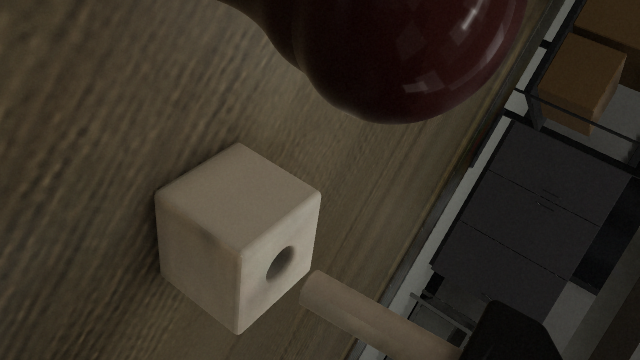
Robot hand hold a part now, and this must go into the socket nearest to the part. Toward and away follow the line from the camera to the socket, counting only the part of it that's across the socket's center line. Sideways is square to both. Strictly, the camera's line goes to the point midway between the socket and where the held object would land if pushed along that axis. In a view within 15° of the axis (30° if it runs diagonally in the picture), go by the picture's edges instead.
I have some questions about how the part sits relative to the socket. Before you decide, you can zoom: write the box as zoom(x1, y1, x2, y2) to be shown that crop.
zoom(210, 110, 460, 360)
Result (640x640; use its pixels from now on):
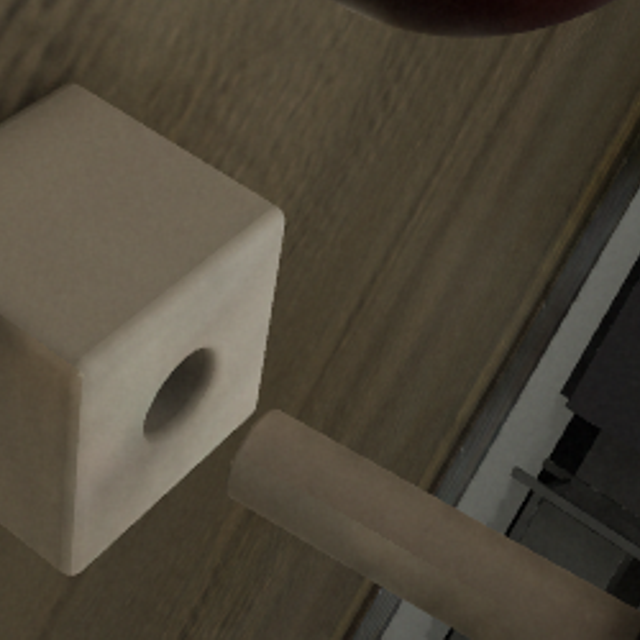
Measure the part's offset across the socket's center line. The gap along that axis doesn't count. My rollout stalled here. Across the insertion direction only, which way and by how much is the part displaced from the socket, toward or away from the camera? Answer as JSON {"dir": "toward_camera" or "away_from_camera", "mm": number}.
{"dir": "toward_camera", "mm": 3}
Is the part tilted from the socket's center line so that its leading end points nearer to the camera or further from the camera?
nearer
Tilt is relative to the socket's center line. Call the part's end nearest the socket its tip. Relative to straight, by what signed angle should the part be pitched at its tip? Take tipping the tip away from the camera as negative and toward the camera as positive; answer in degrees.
-2.8°
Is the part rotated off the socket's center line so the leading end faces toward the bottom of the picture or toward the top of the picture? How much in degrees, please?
5.1° down
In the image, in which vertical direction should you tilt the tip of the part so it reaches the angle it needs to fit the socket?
Up
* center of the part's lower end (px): (250, 451)
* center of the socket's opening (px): (183, 397)
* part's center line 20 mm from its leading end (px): (446, 563)
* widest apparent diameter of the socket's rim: 109 px
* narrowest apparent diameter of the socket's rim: 41 px
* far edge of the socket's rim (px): (199, 408)
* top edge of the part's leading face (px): (275, 407)
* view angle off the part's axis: 74.0°
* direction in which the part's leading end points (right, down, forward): [-0.84, -0.42, 0.34]
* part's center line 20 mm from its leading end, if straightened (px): (434, 580)
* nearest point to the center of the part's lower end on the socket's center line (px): (263, 453)
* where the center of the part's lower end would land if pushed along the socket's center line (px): (169, 393)
